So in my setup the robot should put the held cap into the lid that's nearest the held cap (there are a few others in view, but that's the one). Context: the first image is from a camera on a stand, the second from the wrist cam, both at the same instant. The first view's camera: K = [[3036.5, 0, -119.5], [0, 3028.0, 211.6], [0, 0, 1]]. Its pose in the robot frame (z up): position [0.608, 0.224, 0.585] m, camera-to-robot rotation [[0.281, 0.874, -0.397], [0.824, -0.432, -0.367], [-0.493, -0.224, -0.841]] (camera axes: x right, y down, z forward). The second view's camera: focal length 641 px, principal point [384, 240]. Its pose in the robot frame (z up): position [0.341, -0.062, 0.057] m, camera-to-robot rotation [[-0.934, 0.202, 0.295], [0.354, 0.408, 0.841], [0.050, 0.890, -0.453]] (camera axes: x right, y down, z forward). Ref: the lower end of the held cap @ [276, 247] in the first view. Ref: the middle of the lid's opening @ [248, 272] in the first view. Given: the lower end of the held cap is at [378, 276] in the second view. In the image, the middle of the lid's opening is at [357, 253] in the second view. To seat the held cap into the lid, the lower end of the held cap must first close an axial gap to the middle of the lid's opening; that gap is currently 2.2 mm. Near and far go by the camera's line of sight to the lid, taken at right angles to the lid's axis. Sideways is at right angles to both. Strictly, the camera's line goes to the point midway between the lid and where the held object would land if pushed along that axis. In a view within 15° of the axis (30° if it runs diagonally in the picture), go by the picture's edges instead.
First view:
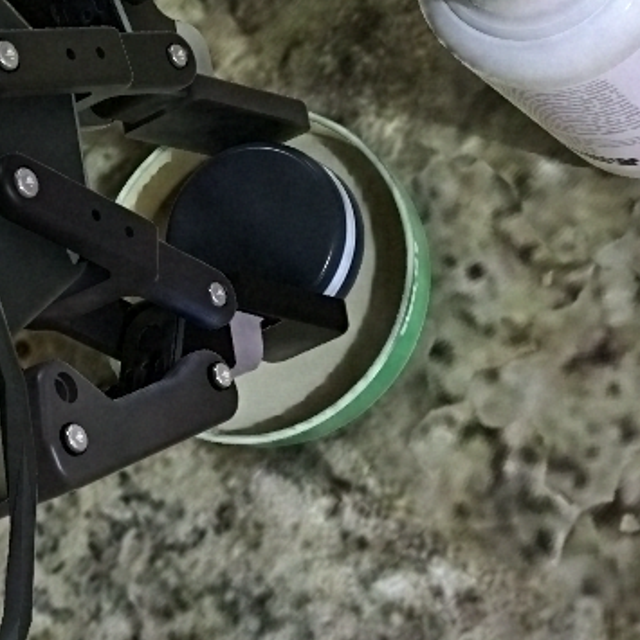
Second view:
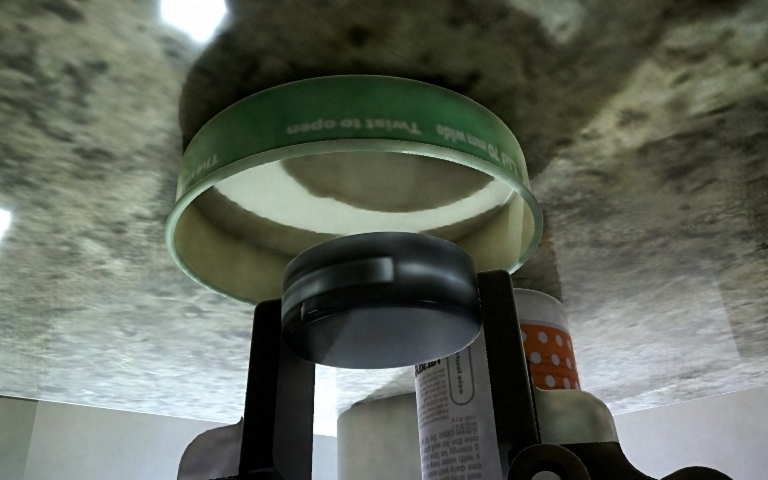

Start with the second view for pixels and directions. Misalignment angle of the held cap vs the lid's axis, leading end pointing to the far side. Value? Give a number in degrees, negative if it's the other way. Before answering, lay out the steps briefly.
If it were straight, the held cap would be seen about 66° from end-on
It's seen about 65° from end-on
Its tail end leans 66 - 65 = 1° to the near side, so its leading end points to the far side
Final answer: 1
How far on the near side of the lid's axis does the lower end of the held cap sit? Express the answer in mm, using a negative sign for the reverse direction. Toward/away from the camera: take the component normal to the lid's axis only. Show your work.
The second view: leading end at [378, 276], lid at [357, 253]
The first view: leading end at [276, 247], lid at [248, 272]
Let g be the gap along the axis, d the offset away from the second view's camera, and s the offset to the right in the second view
s ≈ 4.3 mm
In the second view it looks 5.1 mm out along the axis: 0.9 g + 0.44 d - 0.01 s = 5.1
In the first view it looks -2.8 mm out along the axis: 0.44 g - 0.77 d + 0.45 s = -2.8
Solving: g = 2.1 mm, d = 7.4 mm
Final answer: -7.4
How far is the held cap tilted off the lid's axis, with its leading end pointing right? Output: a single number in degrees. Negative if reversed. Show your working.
Leading end at [378, 276]
10 mm back along its center line: [381, 321]
If it were straight, that would be at [381, 322]
The difference has a component of 0.7 px right
At about 4.94 px/mm, that's 0.7 / 4.94 = 0.1 mm
Its tail end leans asin(0.1 / 10) = 1° that way, so its leading end points left
Final answer: -1
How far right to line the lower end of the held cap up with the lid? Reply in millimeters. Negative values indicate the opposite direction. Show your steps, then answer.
Leading end at [378, 276], lid at [357, 253]
Gap along the axis ≈ 2.2 mm
Pushed straight in, it lands at [378, 267]
Its miss has a component of 20.7 px right
Scale that way ≈ 4.85 px/mm
Offset = 20.7 / 4.85 = 4.3 mm
Final answer: -4.3
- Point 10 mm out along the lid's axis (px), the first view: [229, 262]
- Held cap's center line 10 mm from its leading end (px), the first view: [257, 237]
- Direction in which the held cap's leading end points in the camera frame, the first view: [0.51, 0.23, 0.83]
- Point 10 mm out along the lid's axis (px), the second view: [358, 299]
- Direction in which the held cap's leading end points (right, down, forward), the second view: [-0.06, -0.88, 0.47]
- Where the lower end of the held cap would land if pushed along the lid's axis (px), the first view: [280, 250]
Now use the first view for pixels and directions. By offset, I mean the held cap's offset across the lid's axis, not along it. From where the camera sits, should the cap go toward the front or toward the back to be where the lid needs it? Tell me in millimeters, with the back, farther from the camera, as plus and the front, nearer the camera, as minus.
+4.1 mm
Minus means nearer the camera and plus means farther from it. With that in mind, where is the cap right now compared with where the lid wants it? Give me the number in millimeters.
-4.1 mm
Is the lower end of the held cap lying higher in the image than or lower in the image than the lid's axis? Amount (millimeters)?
Higher, 7.5 mm
